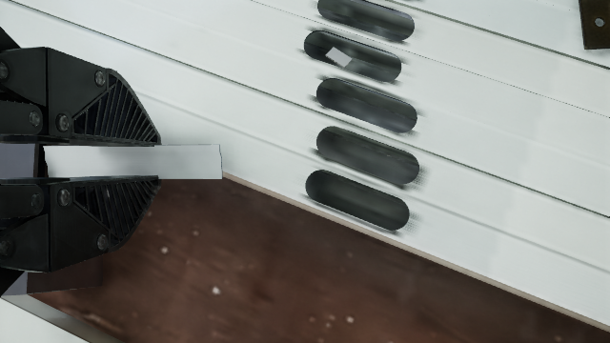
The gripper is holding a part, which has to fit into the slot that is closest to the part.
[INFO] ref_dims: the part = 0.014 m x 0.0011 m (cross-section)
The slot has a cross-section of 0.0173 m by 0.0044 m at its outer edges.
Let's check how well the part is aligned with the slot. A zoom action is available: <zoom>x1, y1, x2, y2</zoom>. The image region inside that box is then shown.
<zoom>10, 80, 170, 240</zoom>
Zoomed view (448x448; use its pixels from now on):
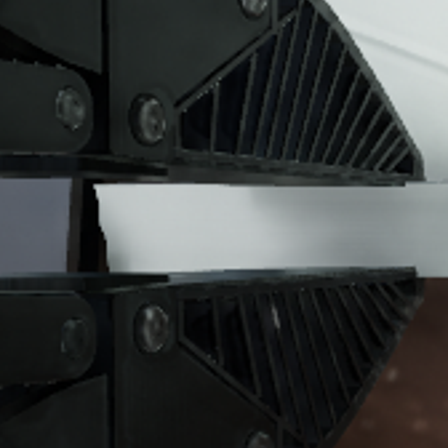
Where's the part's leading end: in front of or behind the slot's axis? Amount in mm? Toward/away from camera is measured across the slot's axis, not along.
behind, 0.1 mm
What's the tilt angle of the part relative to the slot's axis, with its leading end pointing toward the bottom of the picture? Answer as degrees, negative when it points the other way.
-4
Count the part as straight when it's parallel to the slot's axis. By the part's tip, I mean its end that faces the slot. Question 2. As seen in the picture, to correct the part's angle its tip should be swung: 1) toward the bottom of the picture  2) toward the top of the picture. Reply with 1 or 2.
1
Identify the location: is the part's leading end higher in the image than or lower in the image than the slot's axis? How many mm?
lower, 0.3 mm
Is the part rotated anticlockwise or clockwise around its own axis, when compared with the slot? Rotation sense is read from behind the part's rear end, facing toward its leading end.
anticlockwise
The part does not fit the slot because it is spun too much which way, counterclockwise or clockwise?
counterclockwise
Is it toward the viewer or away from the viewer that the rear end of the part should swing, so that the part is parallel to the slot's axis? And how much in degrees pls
away, 2 degrees
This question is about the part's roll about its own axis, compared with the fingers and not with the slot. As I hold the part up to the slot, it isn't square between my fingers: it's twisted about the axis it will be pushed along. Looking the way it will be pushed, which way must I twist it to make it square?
Clockwise
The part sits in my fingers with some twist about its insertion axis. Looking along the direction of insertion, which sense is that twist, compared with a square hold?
Counterclockwise
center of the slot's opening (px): [90, 229]
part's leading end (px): [103, 230]
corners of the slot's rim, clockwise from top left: [83, 170], [102, 177], [97, 289], [77, 284]
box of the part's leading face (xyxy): [92, 183, 114, 276]
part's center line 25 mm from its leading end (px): [260, 229]
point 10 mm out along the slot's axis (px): [153, 224]
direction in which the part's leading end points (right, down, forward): [-0.99, 0.00, 0.12]
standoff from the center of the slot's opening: 2.0 mm
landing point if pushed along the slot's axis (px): [90, 231]
